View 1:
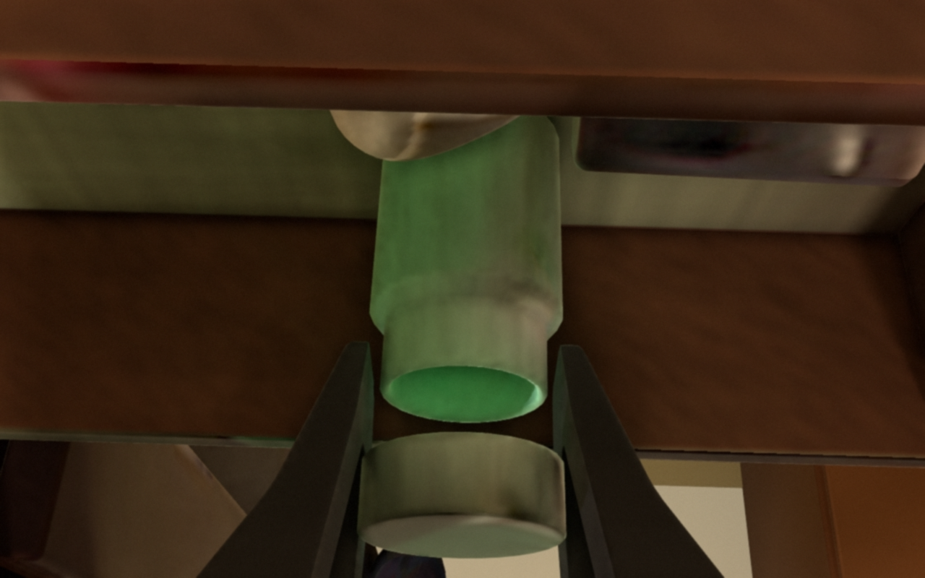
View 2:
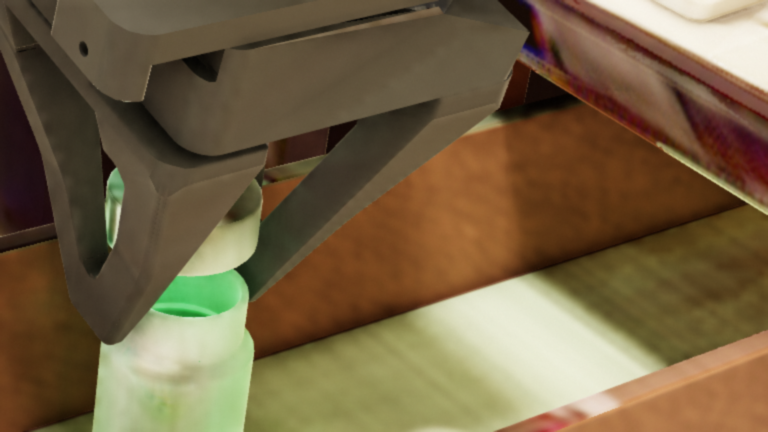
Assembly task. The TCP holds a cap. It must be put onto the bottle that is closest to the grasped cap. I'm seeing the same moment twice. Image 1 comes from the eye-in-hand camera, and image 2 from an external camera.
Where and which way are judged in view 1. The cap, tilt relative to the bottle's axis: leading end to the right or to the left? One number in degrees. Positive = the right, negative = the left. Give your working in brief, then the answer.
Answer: Leading end at (462, 462)
10 mm back along its center line: (461, 531)
If it were straight, that would be at (460, 531)
The difference has a component of 0.9 px to the right
At about 7.08 px/mm, that's 0.9 / 7.08 = 0.1 mm
Its rear end leans asin(0.1 / 10) = 1° that way, so its leading end points to the left
Final answer: -1

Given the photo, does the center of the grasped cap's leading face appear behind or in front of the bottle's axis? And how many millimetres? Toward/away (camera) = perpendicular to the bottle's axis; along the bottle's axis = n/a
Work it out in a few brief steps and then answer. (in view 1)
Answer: View 1: leading end at (462, 462), bottle at (463, 395)
View 2: leading end at (180, 236), bottle at (185, 285)
Let g be the gap along the axis, d the offset away from view 1's camera, and s the offset to the right in view 1
s ≈ 0.2 mm
In view 1 it looks 9.7 mm out along the axis: 0.93 g + 0.36 d = 9.7
In view 2 it looks -2.0 mm across the axis (right is positive): -0.62 d - 0.79 s = -2.0
Solving: g = 9.3 mm, d = 3.0 mm
Final answer: behind, 3.0 mm

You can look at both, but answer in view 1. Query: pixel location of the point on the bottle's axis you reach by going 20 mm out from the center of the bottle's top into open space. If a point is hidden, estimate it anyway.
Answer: (459, 531)

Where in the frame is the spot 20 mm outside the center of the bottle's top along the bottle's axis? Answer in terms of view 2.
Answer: (195, 195)

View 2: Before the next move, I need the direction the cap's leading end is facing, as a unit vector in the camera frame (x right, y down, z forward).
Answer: [-0.13, 0.86, 0.49]

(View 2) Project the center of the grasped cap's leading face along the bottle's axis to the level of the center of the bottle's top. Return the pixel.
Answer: (175, 278)

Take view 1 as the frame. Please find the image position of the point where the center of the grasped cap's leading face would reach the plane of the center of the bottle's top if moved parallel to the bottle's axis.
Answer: (464, 402)
